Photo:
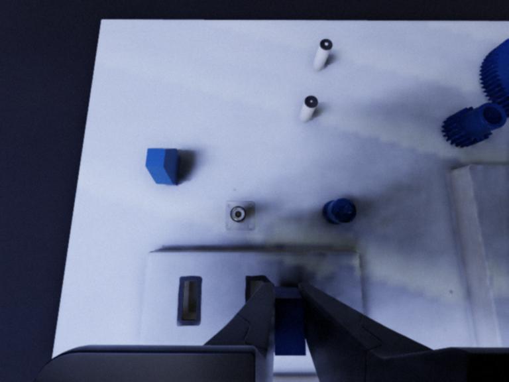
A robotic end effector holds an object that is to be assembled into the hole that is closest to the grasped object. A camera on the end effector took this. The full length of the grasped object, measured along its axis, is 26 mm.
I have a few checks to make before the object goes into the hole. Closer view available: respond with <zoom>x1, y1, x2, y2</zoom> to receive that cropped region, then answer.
<zoom>240, 250, 350, 360</zoom>
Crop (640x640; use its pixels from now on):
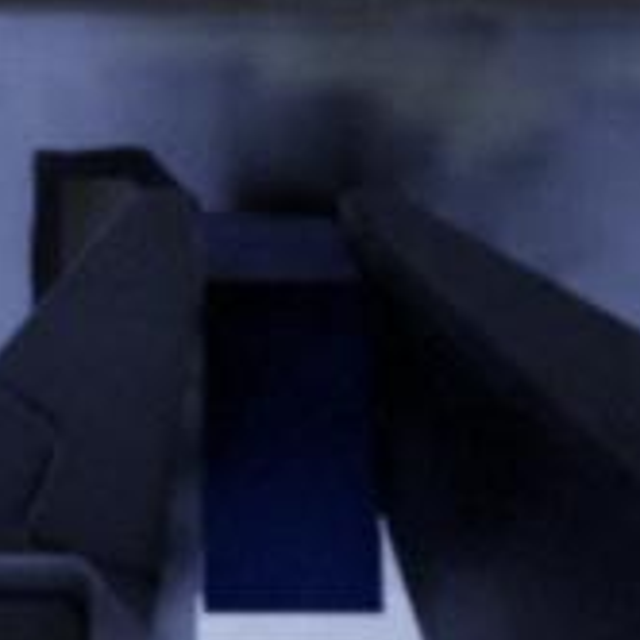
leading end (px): x=243, y=311
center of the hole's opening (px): x=115, y=285
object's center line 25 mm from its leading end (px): x=286, y=437
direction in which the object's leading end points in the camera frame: [0.00, 0.16, 0.99]
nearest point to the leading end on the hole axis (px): x=116, y=294
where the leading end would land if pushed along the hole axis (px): x=239, y=302
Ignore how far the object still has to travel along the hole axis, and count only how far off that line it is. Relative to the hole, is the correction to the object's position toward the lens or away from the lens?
Toward the lens
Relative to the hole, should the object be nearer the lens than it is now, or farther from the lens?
Nearer
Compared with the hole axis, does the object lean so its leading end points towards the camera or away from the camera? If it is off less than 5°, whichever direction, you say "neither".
neither
